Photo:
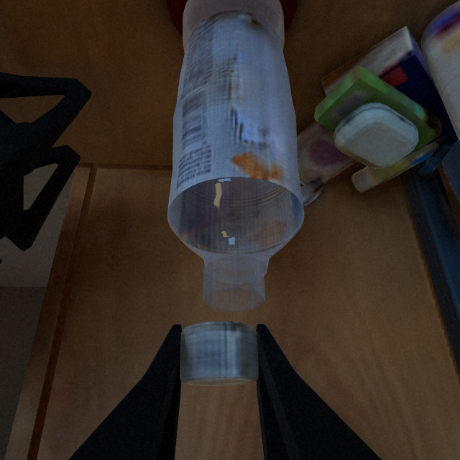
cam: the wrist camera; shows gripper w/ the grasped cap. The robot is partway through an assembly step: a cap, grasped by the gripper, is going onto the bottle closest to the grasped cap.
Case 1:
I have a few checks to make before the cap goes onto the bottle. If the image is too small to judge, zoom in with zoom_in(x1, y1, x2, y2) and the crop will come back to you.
zoom_in(110, 240, 290, 420)
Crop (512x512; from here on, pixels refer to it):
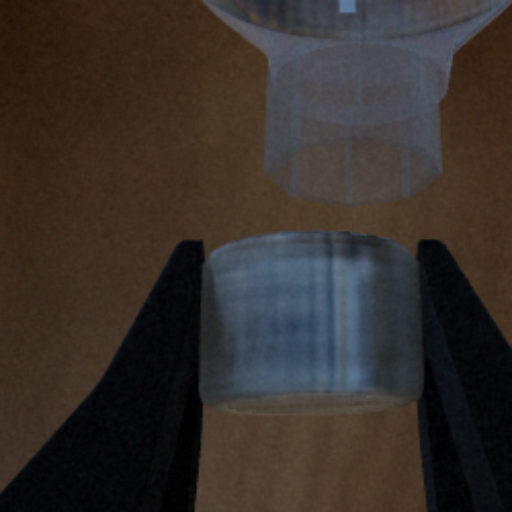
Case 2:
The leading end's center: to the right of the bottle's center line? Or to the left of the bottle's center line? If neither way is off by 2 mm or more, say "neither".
left
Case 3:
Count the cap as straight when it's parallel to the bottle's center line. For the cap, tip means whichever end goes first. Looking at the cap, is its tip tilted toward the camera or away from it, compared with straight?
toward
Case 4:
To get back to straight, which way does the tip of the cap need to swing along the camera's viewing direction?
Away from the camera
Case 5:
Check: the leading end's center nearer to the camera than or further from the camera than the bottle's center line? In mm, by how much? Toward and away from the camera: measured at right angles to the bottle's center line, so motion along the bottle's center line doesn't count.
4.4 mm further
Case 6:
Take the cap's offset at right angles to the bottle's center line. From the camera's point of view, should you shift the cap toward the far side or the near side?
The near side
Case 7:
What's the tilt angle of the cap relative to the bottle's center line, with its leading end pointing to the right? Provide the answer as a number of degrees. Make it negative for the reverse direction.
-1
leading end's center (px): (309, 253)
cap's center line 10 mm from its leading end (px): (310, 329)
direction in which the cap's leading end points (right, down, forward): [-0.02, -0.90, 0.44]
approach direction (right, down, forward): [0.00, -0.84, 0.54]
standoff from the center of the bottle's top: 9.6 mm
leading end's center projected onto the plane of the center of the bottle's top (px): (310, 185)
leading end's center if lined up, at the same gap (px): (353, 241)
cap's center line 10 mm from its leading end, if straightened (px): (308, 327)
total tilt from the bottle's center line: 7 degrees
